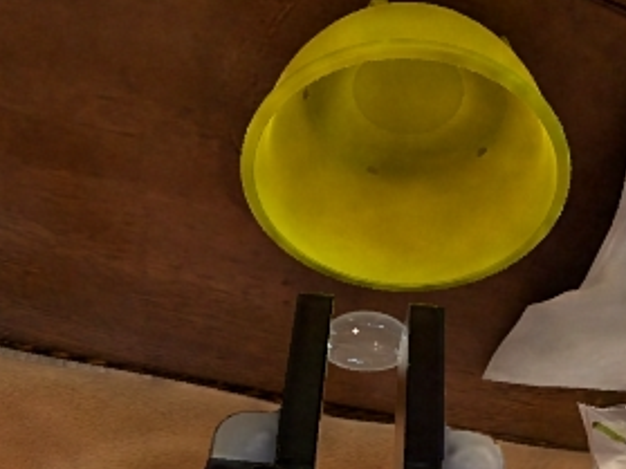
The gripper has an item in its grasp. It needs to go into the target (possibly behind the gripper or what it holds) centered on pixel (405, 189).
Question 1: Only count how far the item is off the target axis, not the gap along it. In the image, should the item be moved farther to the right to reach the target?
Yes

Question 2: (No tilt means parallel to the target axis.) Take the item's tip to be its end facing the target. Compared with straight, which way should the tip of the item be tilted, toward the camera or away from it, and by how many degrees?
Away from the camera, 7.7°

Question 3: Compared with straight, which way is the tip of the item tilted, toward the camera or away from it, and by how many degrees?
Toward the camera, 7.7°

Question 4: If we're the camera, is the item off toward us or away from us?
away from us
